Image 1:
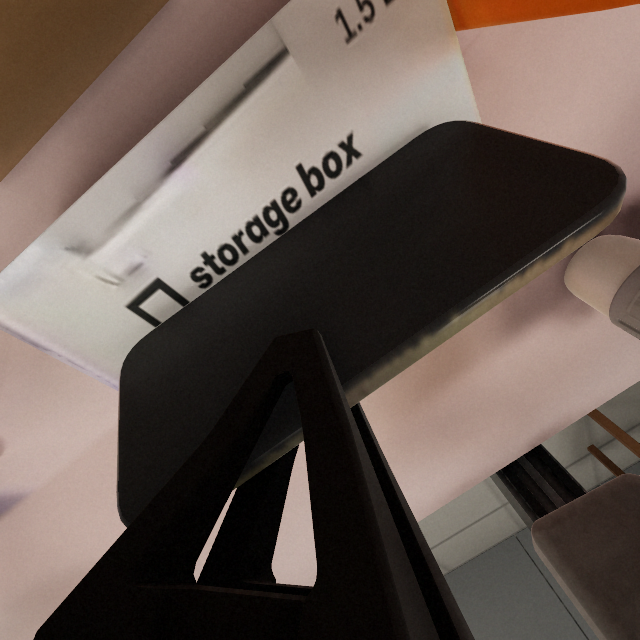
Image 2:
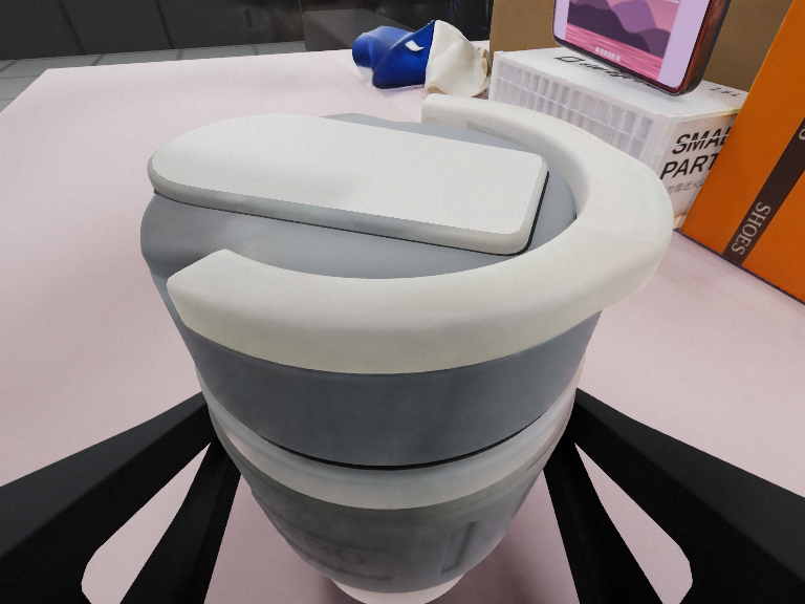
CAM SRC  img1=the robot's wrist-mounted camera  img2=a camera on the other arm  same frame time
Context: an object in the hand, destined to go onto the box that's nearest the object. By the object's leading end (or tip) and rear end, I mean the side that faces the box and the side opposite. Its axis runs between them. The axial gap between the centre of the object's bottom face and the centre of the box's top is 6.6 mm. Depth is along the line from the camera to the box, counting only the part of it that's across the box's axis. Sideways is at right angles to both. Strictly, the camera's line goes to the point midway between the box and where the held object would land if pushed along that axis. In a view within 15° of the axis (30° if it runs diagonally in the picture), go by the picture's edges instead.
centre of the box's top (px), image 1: (255, 230)
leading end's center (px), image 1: (284, 243)
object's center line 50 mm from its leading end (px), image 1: (336, 315)
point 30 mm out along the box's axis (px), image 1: (265, 258)
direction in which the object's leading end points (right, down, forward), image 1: [-0.40, -0.60, 0.69]
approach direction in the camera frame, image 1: [-0.27, -0.53, 0.80]
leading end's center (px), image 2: (610, 65)
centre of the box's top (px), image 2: (611, 72)
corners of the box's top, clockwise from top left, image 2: (494, 52), (576, 45), (780, 100), (670, 117)
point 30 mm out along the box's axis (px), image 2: (624, 28)
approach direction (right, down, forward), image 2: [0.00, 0.75, 0.67]
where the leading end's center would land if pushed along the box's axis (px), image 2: (607, 75)
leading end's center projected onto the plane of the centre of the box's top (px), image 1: (281, 238)
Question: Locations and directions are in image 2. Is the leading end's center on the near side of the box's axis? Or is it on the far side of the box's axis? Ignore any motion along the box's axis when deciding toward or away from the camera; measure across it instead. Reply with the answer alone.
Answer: near side
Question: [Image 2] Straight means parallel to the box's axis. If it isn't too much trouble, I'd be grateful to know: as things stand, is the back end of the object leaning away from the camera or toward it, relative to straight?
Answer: Toward
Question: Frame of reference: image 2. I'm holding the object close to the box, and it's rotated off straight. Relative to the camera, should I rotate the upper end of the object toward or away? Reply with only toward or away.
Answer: away
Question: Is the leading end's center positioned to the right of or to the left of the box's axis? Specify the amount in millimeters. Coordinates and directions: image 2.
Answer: left, 2.4 mm
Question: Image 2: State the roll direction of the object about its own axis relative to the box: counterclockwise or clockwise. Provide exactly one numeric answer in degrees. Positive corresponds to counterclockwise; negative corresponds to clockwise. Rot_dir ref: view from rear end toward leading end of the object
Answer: -4.8
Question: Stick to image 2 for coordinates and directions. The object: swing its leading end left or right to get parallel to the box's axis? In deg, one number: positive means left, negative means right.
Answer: 5.4
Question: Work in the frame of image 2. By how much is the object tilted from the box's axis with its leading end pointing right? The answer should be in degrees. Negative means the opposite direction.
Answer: 5.4
